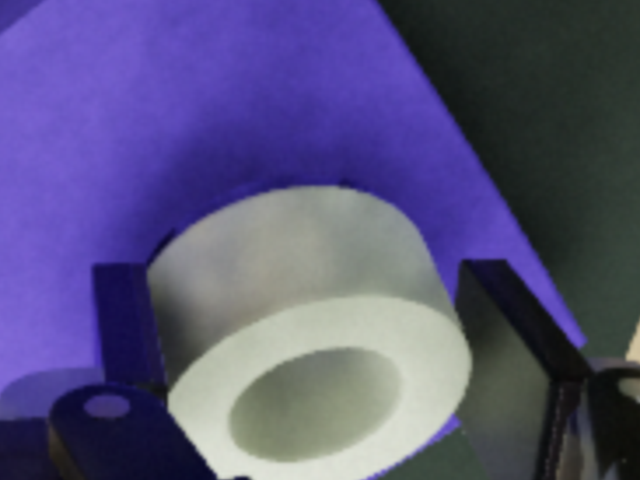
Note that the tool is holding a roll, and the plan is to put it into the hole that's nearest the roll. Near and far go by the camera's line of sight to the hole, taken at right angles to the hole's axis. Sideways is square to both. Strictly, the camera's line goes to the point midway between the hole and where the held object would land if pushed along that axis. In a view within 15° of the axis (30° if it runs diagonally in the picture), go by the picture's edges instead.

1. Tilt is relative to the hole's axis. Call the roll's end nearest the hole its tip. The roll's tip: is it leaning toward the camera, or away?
toward
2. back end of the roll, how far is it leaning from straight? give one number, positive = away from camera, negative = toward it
+9°
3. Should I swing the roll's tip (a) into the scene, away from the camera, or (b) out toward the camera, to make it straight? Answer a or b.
a
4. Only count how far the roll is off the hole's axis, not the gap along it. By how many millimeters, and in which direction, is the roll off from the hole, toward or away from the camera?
8 mm toward the camera
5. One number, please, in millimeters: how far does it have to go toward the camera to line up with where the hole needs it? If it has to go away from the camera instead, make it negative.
-8 mm
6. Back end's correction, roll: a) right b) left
a
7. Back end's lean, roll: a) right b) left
b
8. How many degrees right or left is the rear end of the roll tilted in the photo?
4° left.
